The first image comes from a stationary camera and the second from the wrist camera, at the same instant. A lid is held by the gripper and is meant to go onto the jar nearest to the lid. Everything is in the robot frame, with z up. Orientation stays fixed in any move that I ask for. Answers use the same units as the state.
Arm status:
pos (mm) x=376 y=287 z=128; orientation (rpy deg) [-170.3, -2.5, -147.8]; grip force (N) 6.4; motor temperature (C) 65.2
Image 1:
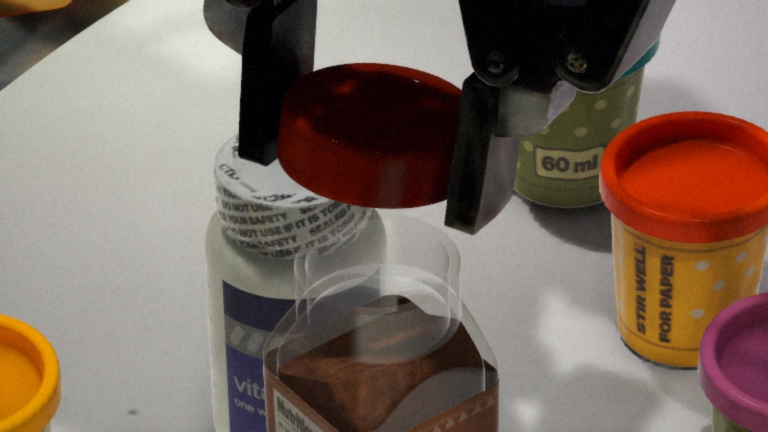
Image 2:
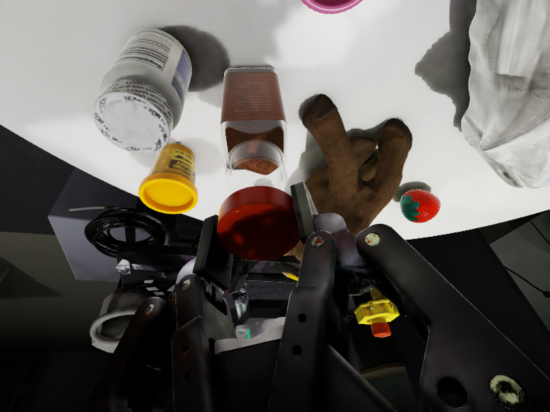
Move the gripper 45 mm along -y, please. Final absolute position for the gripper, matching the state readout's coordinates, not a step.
x=376 y=242 z=128
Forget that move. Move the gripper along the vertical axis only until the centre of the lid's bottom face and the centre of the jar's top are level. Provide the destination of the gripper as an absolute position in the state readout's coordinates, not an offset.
x=376 y=287 z=99
